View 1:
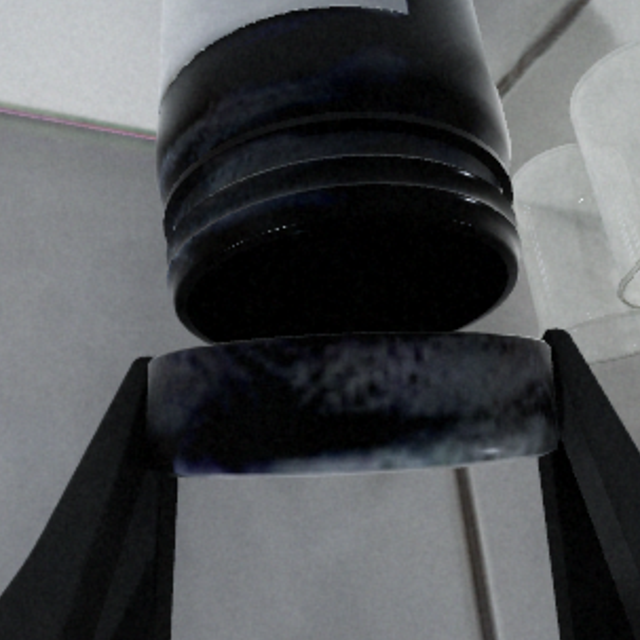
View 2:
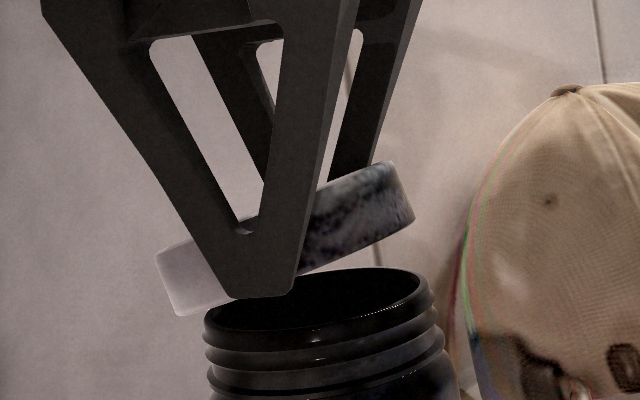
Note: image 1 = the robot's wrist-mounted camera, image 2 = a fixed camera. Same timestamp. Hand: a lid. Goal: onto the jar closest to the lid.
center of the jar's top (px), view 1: (351, 305)
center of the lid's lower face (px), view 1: (352, 357)
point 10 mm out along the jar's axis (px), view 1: (357, 361)
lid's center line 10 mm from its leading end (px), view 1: (354, 417)
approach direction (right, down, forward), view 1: [-0.13, -0.89, 0.43]
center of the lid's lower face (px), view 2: (296, 266)
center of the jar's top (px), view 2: (315, 296)
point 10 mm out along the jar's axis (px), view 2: (308, 258)
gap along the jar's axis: 8.0 mm
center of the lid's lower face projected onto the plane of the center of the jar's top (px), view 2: (302, 297)
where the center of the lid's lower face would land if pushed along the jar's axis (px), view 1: (348, 314)
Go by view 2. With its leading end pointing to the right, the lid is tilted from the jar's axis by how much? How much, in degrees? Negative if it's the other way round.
11.8
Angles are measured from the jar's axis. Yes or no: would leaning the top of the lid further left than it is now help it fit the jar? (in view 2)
no
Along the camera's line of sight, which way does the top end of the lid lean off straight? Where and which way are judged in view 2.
Away from the camera
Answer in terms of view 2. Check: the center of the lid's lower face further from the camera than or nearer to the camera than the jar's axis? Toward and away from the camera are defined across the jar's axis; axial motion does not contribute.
further
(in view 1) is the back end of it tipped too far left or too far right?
left
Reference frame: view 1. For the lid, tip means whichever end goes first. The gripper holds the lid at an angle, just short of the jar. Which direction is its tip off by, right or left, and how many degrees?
Right, 4.2 degrees
